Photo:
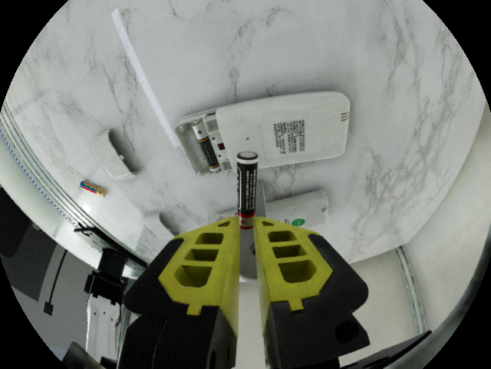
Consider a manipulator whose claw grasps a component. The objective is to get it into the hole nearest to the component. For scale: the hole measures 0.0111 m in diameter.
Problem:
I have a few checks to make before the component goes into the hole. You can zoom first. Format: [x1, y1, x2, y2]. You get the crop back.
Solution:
[190, 160, 320, 290]
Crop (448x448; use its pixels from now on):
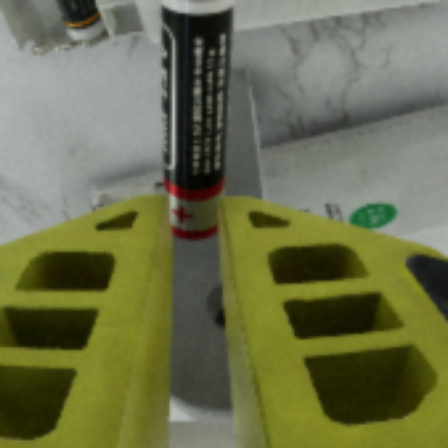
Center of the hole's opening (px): (232, 303)

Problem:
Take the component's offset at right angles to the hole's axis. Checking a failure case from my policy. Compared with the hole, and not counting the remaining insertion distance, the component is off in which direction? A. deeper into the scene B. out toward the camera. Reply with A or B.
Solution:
A

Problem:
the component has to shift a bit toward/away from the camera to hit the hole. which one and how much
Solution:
toward, 3 mm
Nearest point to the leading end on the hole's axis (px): (206, 237)
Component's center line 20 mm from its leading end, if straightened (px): (165, 156)
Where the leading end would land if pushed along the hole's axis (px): (220, 294)

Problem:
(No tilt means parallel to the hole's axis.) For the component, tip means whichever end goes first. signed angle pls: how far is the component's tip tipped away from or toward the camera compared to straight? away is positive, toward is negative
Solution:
-10.9°
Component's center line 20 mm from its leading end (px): (195, 131)
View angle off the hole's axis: 25.7°

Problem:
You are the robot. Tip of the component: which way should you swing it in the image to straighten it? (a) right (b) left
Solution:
a
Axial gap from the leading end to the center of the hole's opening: 28 mm
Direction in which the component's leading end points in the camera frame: [-0.01, 0.87, 0.50]
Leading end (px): (193, 226)
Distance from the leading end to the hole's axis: 3 mm
